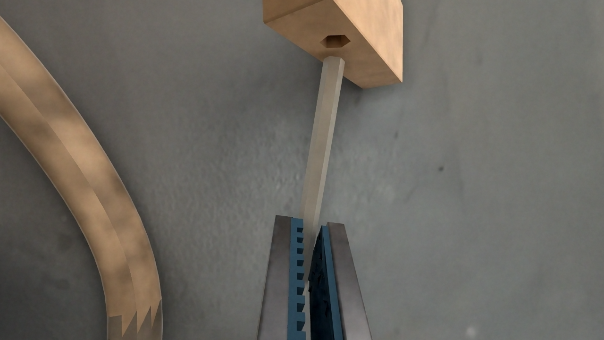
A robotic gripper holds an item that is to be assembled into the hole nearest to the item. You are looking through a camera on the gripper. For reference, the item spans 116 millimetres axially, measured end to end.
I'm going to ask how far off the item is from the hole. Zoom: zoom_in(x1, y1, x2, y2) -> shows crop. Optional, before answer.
zoom_in(260, 10, 400, 150)
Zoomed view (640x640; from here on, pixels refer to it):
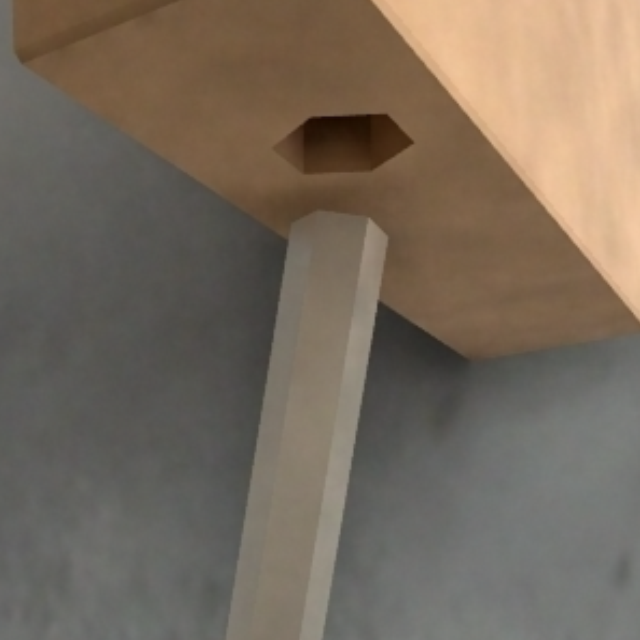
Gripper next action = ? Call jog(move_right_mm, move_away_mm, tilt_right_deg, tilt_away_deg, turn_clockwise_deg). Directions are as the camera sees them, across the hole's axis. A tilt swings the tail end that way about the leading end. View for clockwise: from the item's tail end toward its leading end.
jog(0.2, -9.2, 10, -1, 0)
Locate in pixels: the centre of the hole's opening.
(342, 145)
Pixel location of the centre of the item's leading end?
(339, 229)
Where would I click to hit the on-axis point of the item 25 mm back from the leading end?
(286, 568)
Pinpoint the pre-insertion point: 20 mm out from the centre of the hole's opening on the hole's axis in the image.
(344, 454)
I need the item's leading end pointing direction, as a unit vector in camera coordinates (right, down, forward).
[0.15, -0.99, -0.08]
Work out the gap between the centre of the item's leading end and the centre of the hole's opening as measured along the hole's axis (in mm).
1.9 mm
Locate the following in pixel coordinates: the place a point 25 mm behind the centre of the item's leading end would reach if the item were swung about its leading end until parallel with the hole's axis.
(342, 571)
